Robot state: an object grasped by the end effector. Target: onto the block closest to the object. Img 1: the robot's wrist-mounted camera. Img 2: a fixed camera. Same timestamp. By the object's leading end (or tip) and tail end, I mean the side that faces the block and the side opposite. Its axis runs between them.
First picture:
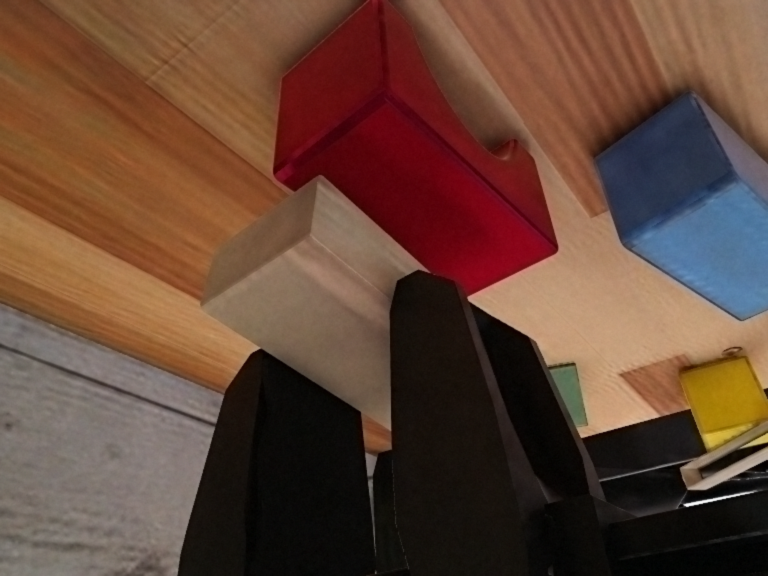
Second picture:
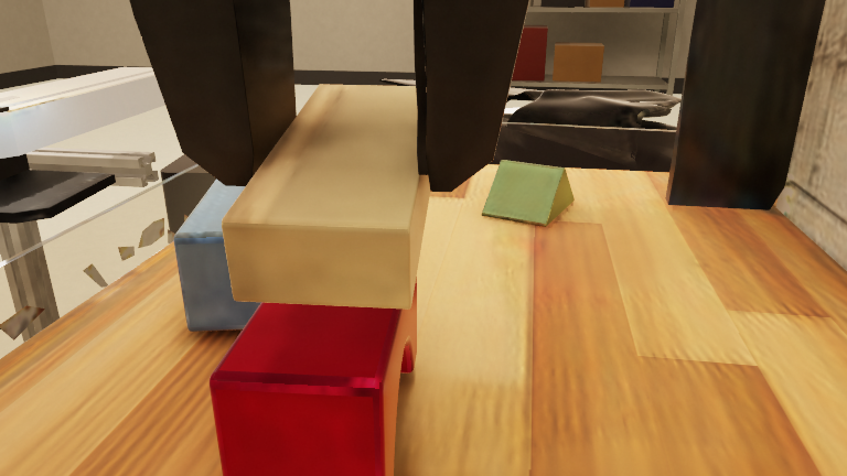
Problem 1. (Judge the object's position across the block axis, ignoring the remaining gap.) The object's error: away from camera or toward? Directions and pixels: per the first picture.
Toward the camera.

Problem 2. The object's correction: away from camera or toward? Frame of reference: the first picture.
Away from the camera.

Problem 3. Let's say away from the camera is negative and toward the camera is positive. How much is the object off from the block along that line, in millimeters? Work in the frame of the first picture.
+1 mm

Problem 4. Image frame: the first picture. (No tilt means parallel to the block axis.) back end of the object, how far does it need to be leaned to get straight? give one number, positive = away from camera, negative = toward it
+8°

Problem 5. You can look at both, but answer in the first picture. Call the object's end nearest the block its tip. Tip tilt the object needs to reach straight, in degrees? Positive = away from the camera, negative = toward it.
-8°

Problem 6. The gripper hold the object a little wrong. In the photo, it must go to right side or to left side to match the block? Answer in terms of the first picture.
Right side

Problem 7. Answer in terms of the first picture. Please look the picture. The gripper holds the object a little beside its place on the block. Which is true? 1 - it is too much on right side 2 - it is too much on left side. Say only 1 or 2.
2

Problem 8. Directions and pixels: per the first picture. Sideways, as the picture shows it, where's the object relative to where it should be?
Too far left

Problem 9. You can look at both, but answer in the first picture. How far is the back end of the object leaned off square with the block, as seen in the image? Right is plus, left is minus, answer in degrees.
-6°

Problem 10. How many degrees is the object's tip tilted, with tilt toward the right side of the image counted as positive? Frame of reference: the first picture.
6°

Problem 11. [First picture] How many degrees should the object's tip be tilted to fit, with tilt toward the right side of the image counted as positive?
-6°
